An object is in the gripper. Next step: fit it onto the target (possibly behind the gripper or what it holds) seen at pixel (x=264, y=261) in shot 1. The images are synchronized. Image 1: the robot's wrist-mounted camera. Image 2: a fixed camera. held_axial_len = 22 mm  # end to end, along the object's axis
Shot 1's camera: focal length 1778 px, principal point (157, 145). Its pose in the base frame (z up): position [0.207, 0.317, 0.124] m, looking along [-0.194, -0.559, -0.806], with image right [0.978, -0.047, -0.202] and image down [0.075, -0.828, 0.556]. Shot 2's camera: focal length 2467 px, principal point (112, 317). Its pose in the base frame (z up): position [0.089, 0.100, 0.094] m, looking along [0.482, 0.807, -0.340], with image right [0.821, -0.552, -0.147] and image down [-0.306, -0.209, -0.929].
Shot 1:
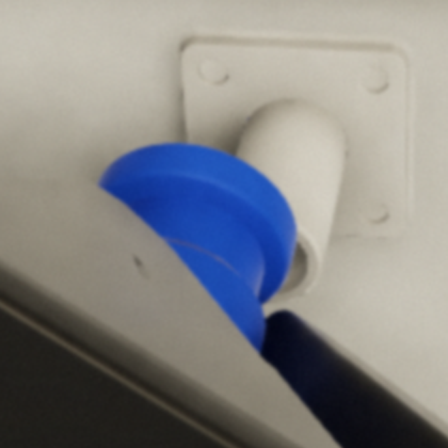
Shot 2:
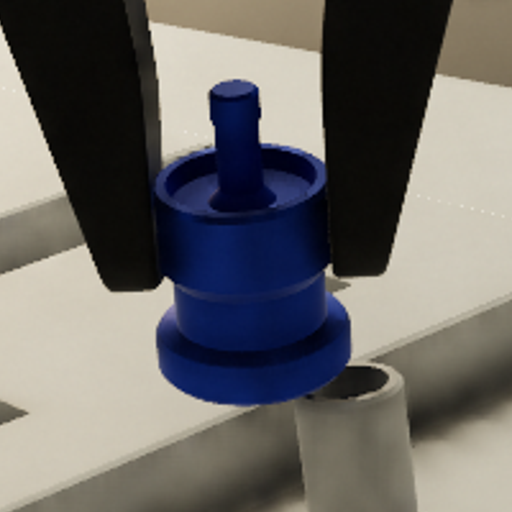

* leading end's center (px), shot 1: (195, 216)
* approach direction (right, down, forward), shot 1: [0.20, -0.56, 0.81]
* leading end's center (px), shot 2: (255, 359)
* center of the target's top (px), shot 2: (347, 381)
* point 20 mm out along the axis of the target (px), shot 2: (315, 125)
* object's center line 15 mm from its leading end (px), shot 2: (240, 178)
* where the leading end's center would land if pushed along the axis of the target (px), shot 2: (258, 385)
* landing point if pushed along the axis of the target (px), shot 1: (200, 199)
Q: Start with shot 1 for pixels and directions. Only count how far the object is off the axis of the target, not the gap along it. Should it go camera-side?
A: No.
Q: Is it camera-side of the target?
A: Yes.
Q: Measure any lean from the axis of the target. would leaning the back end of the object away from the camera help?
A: no
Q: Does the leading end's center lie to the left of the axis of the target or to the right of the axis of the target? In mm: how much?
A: 6 mm left
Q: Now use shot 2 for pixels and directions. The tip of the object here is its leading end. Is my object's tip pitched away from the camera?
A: Yes.
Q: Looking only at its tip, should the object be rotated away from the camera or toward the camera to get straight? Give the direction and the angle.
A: Toward the camera, 8°
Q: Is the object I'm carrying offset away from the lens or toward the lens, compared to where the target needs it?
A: It's offset away from the lens.
